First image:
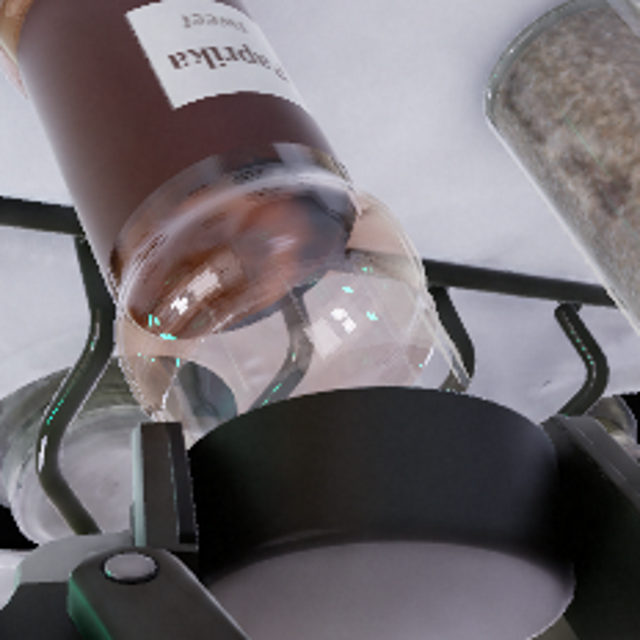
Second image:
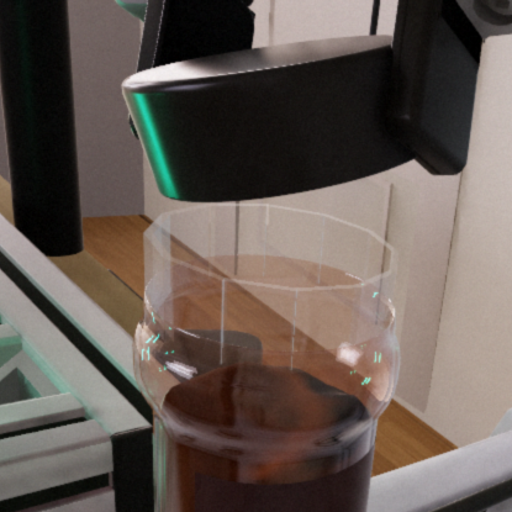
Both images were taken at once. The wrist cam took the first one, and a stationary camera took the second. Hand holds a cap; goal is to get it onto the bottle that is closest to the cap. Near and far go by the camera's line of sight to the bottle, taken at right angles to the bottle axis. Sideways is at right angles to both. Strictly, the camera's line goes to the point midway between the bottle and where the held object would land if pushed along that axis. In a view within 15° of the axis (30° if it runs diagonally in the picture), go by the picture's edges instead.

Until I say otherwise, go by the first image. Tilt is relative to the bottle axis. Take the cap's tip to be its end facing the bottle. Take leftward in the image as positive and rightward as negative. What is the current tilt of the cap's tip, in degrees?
-20°

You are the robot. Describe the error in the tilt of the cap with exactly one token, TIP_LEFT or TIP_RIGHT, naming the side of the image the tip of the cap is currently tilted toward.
TIP_RIGHT

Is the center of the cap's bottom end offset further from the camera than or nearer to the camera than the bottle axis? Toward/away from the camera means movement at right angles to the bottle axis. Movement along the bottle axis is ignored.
Nearer
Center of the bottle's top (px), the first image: (331, 438)
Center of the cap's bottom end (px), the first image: (362, 479)
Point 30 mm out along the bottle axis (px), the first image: (420, 615)
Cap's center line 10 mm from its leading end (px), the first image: (367, 549)
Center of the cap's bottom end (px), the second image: (301, 162)
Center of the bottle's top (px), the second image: (280, 242)
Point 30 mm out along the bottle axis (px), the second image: (289, 75)
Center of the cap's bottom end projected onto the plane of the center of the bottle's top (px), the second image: (297, 228)
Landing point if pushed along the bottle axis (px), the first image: (323, 404)
